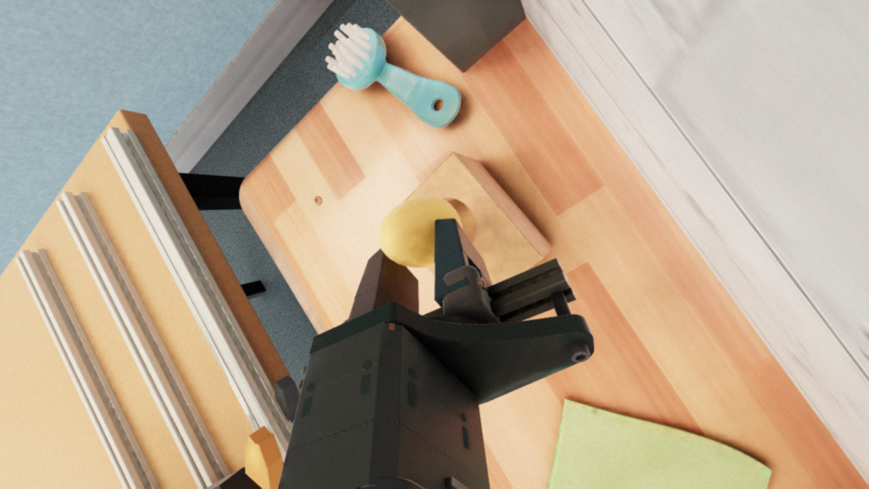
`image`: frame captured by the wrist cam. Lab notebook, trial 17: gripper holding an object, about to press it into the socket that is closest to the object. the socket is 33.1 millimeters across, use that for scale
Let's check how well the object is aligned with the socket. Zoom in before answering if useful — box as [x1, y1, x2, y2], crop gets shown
[350, 140, 520, 310]
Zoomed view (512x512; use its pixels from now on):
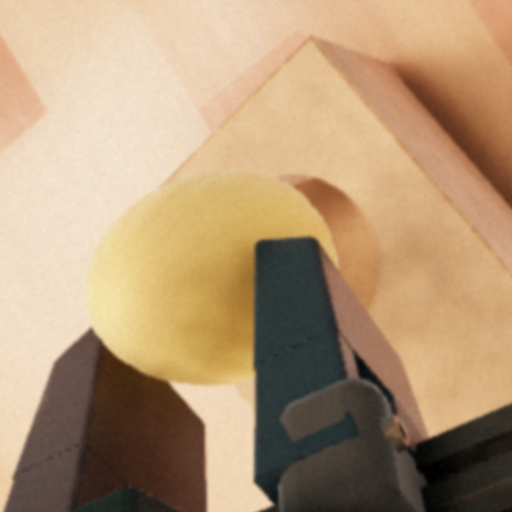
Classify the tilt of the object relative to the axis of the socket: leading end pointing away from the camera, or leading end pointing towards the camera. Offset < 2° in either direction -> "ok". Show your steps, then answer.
If it were straight, the object would be seen about 23° from end-on
It's seen about 20° from end-on
Its back end leans 23 - 20 = 3° towards the camera, so its leading end points away from the camera
So: Away
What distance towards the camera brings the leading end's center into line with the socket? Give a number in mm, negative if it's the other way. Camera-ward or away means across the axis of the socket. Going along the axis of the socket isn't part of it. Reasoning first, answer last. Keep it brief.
Leading end at (238, 274), socket at (290, 266)
Gap along the axis ≈ 32.0 mm
Pushed straight in, it lands at (306, 262)
Its miss has a component of 15.8 px towards the camera
Scale that way ≈ 5.2 px/mm
Offset = 15.8 / 5.2 = 3.0 mm
So: -3.0
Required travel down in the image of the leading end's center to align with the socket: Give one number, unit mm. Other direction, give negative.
0.1
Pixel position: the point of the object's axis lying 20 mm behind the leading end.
(190, 283)
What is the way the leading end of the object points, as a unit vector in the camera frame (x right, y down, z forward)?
[0.32, -0.09, 0.94]
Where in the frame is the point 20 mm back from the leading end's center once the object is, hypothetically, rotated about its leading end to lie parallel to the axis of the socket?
(183, 284)
